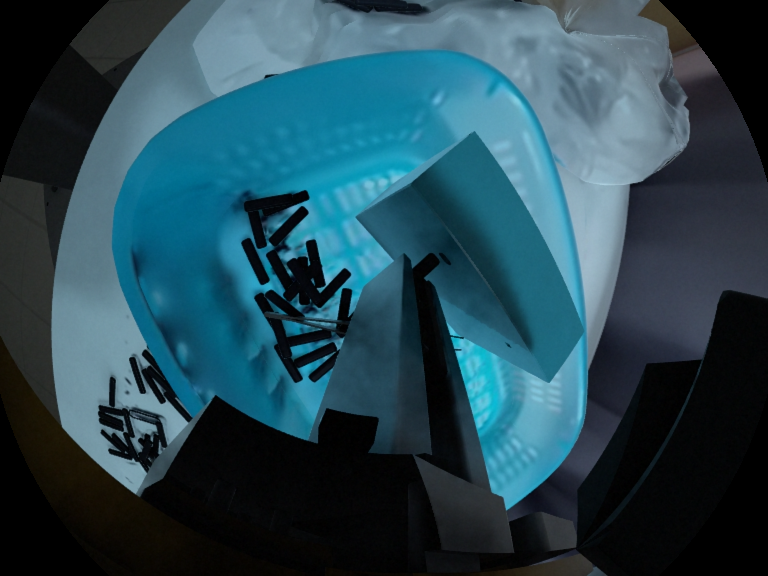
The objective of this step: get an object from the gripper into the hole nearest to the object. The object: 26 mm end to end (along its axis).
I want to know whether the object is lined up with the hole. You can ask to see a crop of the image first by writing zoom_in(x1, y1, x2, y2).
zoom_in(400, 210, 500, 310)
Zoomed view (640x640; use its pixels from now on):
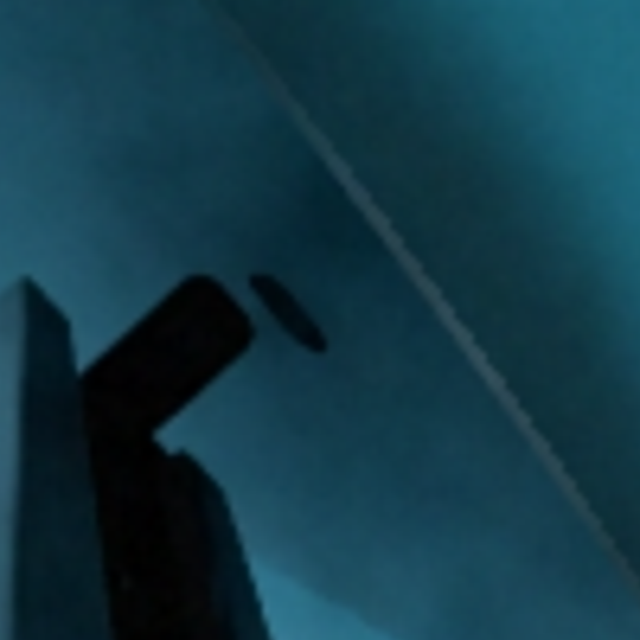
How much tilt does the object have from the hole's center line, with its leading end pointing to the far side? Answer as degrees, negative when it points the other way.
-15
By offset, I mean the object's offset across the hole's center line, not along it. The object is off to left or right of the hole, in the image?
Left
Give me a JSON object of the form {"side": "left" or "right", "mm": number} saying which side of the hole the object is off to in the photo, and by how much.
{"side": "left", "mm": 2.8}
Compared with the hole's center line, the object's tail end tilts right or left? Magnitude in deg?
4° left
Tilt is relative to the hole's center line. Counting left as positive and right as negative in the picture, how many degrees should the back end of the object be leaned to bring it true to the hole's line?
-4°
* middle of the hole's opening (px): [288, 313]
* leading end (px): [233, 298]
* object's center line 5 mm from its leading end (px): [167, 358]
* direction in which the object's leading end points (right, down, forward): [0.73, -0.67, -0.15]
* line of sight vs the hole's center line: 70°
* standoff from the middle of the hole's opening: 0.0015 m
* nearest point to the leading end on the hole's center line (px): [270, 332]
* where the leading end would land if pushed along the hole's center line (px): [251, 279]
